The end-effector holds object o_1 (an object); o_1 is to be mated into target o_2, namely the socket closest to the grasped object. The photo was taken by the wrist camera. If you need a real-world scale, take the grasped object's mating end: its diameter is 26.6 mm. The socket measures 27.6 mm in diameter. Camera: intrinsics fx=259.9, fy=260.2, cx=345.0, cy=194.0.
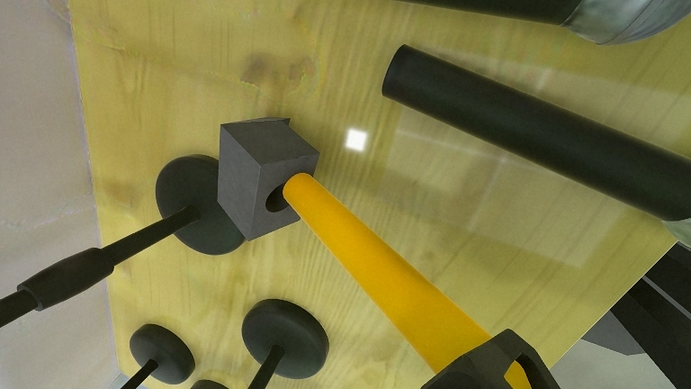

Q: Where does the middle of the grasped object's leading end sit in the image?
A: [295, 185]
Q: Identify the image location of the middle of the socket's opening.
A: [282, 197]
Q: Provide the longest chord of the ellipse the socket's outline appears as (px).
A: 39 px
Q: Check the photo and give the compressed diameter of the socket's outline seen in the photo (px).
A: 22 px
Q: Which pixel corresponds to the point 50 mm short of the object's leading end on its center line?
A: [341, 231]
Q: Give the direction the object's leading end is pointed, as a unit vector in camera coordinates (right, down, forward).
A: [-0.67, -0.61, 0.43]
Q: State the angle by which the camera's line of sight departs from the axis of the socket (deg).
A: 56 degrees
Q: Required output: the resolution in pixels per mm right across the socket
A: 1.4
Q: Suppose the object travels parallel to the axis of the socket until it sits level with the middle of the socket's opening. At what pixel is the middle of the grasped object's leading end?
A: [295, 184]
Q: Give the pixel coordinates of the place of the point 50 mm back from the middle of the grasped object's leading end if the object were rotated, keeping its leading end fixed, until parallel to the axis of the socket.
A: [342, 231]
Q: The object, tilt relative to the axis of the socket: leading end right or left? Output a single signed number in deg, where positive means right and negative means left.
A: 1
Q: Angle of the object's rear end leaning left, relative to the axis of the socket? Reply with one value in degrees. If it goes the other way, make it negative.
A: 1
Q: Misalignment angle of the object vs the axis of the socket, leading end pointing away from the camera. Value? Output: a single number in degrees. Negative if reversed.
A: 1
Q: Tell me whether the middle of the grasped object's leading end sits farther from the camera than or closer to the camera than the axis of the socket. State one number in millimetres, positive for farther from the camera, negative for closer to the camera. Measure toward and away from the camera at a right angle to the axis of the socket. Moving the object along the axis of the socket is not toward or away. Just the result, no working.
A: -0.8
